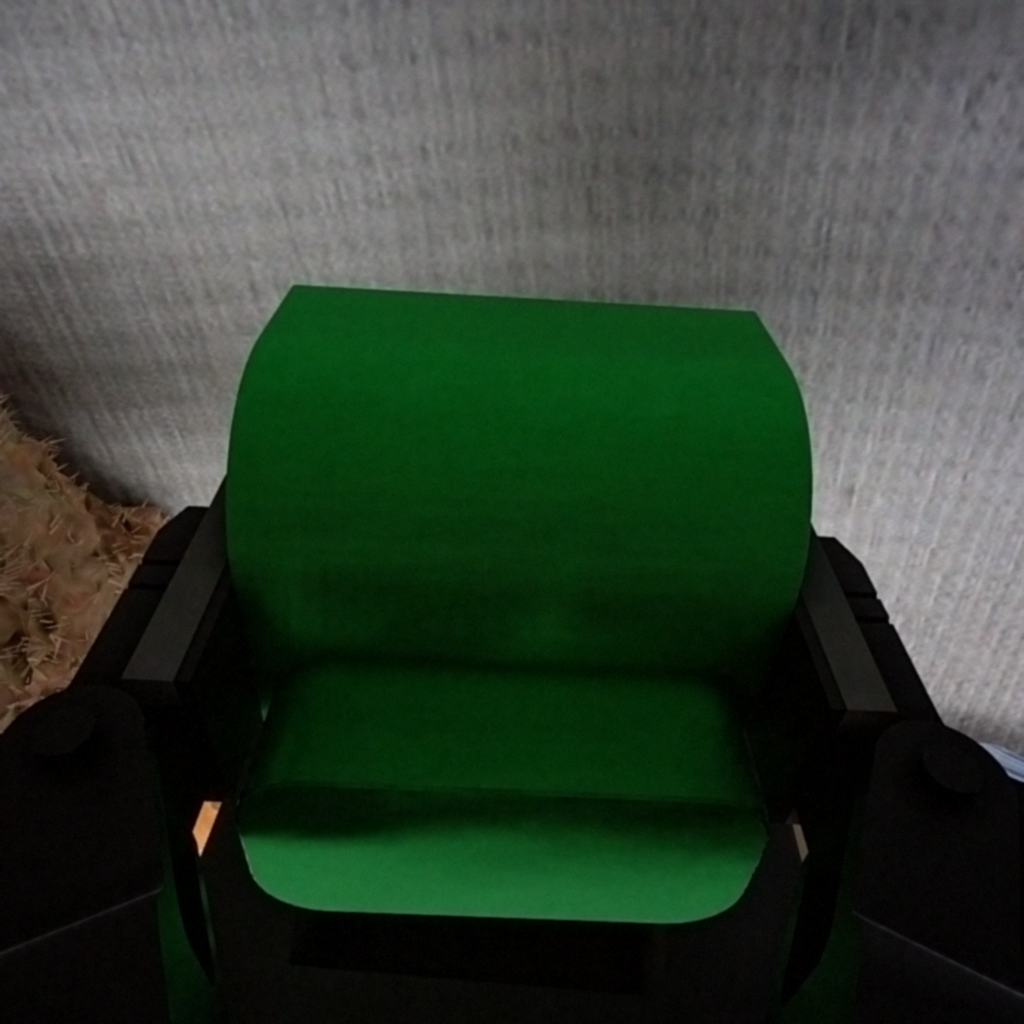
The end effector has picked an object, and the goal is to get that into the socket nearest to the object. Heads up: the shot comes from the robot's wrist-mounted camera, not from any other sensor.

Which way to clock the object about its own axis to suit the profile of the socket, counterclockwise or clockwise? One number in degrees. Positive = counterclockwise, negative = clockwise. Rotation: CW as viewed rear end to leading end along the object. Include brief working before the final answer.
Across its leading end, its midline runs from [295, 730] to [703, 748]
Matched to the socket, that would run from [297, 722] to [705, 756]
So it's rolled about 3° counterclockwise
=> -3
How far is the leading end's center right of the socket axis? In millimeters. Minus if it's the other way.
0.8
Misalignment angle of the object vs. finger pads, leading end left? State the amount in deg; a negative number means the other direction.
0
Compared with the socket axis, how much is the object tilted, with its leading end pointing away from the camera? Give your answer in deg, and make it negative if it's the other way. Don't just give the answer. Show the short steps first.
If it were straight, the object would be seen about 36° from end-on
It's seen about 36° from end-on
Its rear end leans 36 - 36 = 0°
=> 0
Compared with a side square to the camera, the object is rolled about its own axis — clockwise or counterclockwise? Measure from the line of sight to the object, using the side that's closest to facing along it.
Counterclockwise
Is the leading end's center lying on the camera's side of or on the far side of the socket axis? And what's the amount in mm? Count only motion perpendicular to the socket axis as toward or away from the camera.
Camera's side, 5.7 mm
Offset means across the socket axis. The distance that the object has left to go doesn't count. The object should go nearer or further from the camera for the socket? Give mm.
Further, 5.7 mm.
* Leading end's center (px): [500, 739]
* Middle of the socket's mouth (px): [490, 818]
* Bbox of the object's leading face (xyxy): [282, 607, 715, 925]
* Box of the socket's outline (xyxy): [274, 687, 678, 998]
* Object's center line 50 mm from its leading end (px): [521, 468]
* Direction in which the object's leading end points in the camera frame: [-0.06, 0.80, 0.60]
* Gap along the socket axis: 32.3 mm
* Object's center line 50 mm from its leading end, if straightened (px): [522, 470]
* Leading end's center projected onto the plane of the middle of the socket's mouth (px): [492, 848]
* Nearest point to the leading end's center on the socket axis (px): [497, 708]
